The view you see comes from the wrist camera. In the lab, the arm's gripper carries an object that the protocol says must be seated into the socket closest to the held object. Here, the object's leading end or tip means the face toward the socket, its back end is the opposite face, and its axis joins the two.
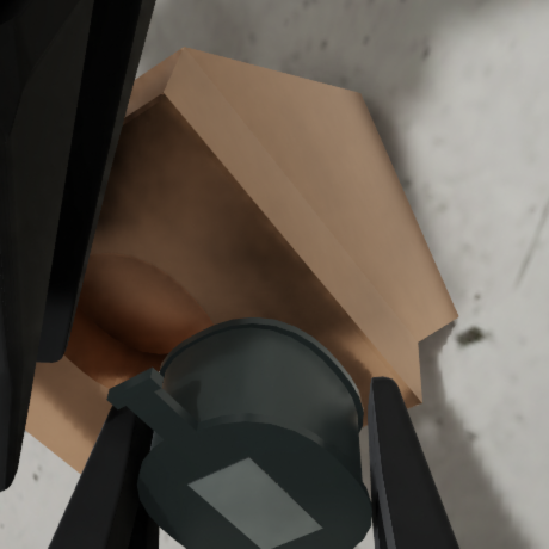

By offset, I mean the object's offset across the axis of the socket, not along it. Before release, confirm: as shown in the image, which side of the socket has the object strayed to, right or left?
Right
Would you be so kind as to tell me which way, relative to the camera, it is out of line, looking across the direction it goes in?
Toward the camera
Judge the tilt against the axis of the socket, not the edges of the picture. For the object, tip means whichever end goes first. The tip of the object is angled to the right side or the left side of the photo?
It is angled to the left side.
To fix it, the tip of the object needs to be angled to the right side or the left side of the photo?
It needs to be angled to the right side.
